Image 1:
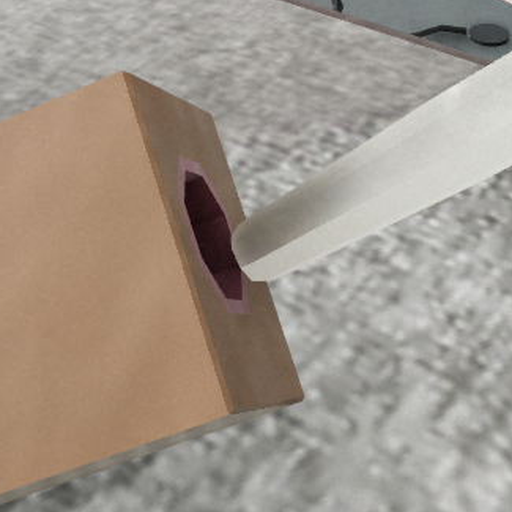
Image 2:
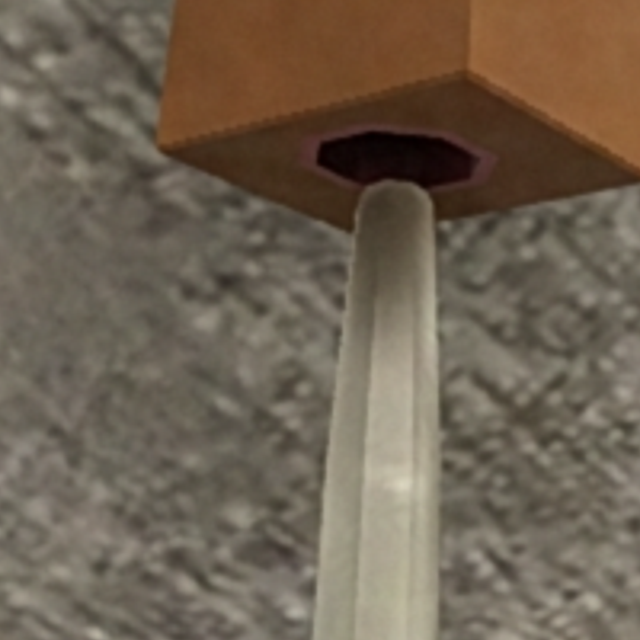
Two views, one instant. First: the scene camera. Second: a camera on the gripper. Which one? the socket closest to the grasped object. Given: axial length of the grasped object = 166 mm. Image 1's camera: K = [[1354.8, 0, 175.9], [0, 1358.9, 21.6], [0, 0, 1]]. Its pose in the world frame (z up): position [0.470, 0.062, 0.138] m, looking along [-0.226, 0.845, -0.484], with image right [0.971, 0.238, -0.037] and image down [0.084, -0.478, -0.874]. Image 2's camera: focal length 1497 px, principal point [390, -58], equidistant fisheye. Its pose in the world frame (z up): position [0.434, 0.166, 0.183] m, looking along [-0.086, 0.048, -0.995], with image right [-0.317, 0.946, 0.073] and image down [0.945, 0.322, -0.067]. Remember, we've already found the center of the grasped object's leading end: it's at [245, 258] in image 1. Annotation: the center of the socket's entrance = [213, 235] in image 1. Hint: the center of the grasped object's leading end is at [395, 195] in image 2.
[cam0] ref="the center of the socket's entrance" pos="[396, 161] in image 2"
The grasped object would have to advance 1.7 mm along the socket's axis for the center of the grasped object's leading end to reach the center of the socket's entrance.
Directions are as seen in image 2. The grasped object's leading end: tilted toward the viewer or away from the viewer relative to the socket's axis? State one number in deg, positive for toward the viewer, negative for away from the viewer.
-10.3

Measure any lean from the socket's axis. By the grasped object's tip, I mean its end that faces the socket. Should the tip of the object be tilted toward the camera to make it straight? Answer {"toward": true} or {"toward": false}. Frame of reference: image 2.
{"toward": true}

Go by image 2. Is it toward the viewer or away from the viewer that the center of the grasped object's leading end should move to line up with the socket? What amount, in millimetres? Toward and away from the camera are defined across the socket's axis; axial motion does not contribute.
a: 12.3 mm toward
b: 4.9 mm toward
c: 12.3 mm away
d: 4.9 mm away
b

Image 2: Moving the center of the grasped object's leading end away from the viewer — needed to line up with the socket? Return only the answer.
no

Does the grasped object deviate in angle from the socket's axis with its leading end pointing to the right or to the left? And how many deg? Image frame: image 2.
1.0° left

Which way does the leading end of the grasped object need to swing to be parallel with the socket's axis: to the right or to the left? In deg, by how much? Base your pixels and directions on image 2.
1.0° right
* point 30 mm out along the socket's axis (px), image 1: [469, 138]
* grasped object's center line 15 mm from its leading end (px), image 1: [358, 195]
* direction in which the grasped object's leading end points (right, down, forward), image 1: [-0.80, 0.51, 0.30]
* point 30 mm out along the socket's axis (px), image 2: [375, 483]
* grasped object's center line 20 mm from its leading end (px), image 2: [386, 390]
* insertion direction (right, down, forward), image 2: [0.06, -0.88, 0.47]
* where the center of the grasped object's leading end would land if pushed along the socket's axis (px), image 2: [396, 178]
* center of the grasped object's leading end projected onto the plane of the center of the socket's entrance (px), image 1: [232, 263]
